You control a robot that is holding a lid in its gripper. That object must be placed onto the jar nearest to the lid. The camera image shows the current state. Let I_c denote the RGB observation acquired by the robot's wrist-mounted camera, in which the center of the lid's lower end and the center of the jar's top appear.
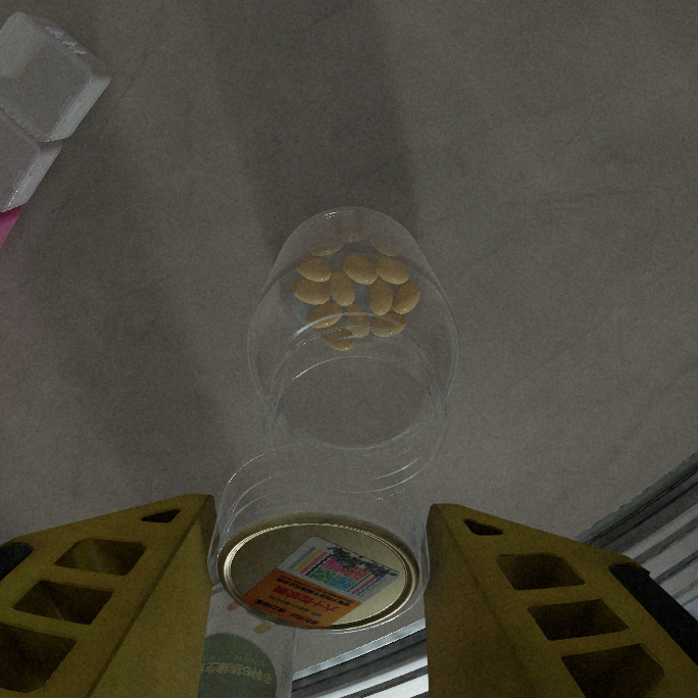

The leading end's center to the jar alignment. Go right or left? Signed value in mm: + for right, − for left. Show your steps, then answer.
Leading end at x=321, y=518, jar at x=355, y=432
Gap along the axis ≈ 3.7 mm
Pushed straight on, it lands at x=322, y=506
Its miss has a component of 30.2 px left
Scale that way ≈ 5.35 px/mm
Offset = 30.2 / 5.35 = 5.6 mm
Answer: 5.6

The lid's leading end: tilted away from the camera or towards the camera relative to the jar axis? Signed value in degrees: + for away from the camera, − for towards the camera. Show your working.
If it were straight, the lid would be seen about 43° from end-on
It's seen about 49° from end-on
Its back end leans 49 - 43 = 6° away from the camera, so its leading end points towards the camera
Answer: -6

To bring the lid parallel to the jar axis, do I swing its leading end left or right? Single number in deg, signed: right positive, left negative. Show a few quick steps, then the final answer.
Leading end at x=321, y=518
10 mm back along its center line: x=319, y=560
If it were straight, that would be at x=319, y=556
The difference has a component of 0.3 px left
At about 5.65 px/mm, that's 0.3 / 5.65 = 0.1 mm
Its back end leans asin(0.1 / 10) = 1° that way, so its leading end points right
Answer: -1

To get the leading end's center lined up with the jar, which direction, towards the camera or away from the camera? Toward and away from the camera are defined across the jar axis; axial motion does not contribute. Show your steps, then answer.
Leading end at x=321, y=518, jar at x=355, y=432
Gap along the axis ≈ 3.7 mm
Pushed straight on, it lands at x=322, y=506
Its miss has a component of 74.1 px away from the camera
Scale that way ≈ 4.2 px/mm
Offset = 74.1 / 4.2 = 17.6 mm
Answer: towards
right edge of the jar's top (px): x=447, y=434
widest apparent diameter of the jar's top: 186 px
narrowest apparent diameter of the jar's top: 155 px
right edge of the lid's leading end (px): x=422, y=520
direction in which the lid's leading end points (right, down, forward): [0.08, -0.53, 0.84]
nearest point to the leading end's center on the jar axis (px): x=355, y=444
